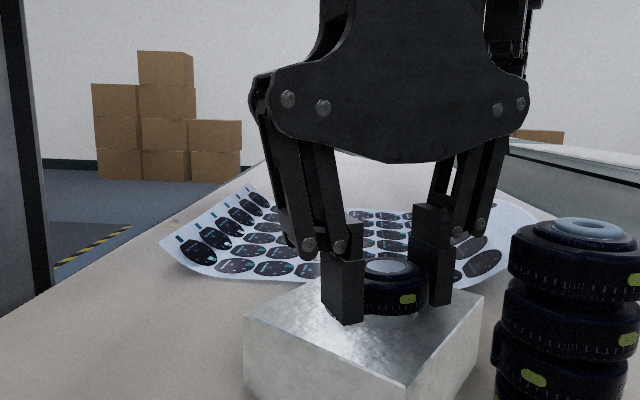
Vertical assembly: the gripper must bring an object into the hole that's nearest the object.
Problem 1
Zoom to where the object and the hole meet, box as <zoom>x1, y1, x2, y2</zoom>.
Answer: <zoom>270, 190, 480, 400</zoom>
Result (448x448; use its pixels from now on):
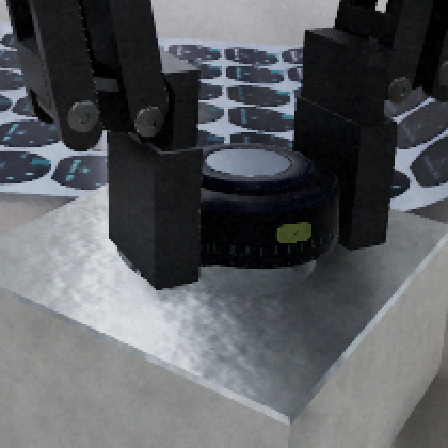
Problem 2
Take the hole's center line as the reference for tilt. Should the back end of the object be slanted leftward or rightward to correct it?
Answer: It should be slanted rightward.
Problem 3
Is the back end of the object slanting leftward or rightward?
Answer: It slants leftward.
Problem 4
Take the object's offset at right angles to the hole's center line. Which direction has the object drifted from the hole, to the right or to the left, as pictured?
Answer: It has drifted to the right.
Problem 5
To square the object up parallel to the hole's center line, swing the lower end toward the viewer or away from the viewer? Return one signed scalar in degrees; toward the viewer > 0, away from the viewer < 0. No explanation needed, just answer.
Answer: -2
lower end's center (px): (242, 232)
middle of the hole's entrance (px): (215, 248)
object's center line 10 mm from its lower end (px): (242, 174)
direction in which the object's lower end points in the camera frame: [0.01, 0.99, 0.16]
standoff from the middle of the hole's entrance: 4 mm
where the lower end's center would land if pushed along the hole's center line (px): (240, 253)
